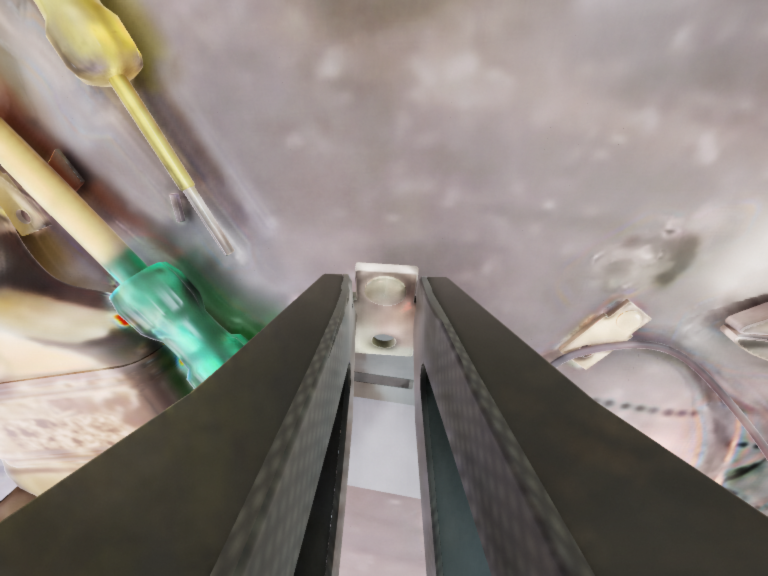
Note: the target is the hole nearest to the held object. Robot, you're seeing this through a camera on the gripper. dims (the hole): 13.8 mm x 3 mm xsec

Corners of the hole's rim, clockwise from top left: [353, 371], [409, 379], [408, 388], [349, 379]
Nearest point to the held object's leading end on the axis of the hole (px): [381, 346]
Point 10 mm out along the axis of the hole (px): [381, 344]
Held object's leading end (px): [383, 351]
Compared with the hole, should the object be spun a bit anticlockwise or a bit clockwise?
clockwise
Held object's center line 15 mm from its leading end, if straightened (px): [385, 289]
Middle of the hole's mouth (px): [379, 379]
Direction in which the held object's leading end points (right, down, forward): [-0.02, 0.67, 0.75]
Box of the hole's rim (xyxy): [349, 371, 409, 388]
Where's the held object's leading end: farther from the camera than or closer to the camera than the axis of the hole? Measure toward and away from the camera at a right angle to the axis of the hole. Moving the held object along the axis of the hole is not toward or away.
Closer
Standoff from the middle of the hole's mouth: 9.6 mm
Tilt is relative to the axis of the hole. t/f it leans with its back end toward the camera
true
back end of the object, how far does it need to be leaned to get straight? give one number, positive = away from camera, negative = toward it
+22.5°
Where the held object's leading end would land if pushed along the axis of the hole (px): [382, 385]
